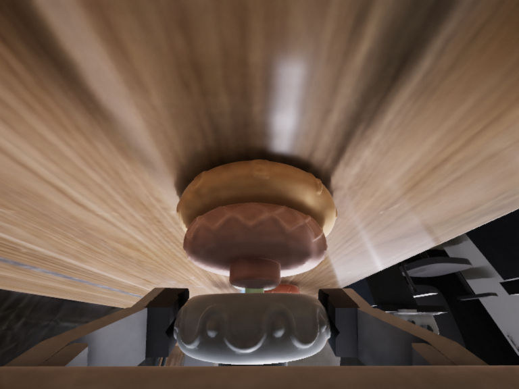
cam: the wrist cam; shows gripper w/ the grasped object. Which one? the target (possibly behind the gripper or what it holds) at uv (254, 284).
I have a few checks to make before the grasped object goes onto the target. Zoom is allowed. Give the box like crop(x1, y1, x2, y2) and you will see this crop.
crop(130, 179, 340, 389)
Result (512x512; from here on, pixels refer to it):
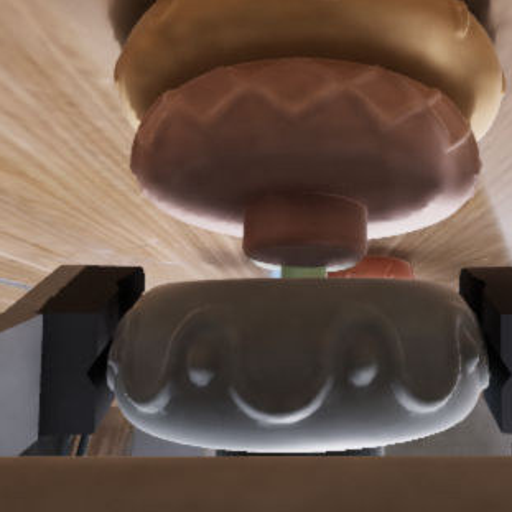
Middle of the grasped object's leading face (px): [301, 284]
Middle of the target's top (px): [304, 257]
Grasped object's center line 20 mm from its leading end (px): [300, 430]
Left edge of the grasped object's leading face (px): [152, 286]
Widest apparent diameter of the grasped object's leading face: 308 px
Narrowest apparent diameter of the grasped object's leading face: 14 px
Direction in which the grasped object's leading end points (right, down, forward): [-0.01, -0.83, 0.55]
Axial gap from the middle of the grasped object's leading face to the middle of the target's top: 5.4 mm
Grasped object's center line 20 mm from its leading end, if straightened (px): [297, 433]
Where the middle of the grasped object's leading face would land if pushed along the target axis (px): [302, 252]
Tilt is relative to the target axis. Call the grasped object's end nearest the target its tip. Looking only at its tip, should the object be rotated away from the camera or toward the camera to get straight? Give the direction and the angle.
Away from the camera, 5°
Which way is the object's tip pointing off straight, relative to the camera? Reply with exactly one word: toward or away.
toward
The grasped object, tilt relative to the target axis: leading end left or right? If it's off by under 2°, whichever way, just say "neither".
neither
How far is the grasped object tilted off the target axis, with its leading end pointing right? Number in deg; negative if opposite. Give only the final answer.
-1
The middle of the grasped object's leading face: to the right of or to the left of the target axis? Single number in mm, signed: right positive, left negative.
-0.4
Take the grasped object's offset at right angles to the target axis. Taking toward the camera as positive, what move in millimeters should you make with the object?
-4.7 mm
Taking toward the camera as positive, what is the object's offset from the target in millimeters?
4.7 mm
